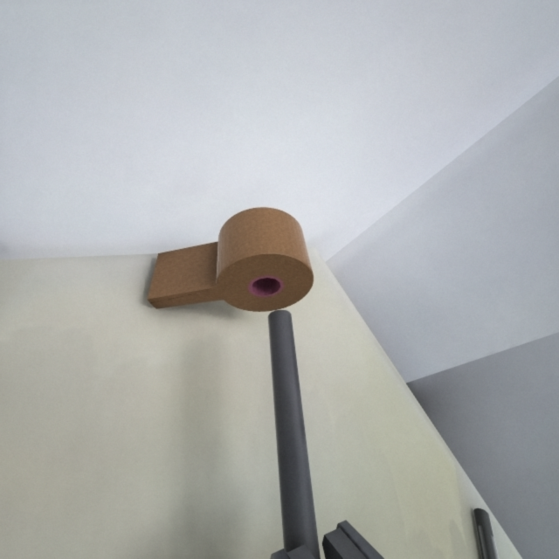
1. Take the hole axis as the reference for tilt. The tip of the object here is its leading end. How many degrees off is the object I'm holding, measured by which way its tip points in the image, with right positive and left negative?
2°
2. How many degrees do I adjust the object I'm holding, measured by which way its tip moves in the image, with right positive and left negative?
-2°
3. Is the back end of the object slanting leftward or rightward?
It slants leftward.
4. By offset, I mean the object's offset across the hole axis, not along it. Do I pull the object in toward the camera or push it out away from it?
Push it out away from the camera, 5.3 mm.
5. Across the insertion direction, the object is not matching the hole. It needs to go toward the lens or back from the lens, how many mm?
Back from the lens, 5.3 mm.
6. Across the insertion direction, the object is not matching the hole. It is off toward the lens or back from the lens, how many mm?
Toward the lens, 5.3 mm.
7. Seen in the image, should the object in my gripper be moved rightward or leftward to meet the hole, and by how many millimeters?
Leftward, 5.2 mm
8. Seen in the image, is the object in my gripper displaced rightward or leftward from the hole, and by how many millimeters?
Rightward, 5.2 mm
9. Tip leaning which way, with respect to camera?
Toward the camera.
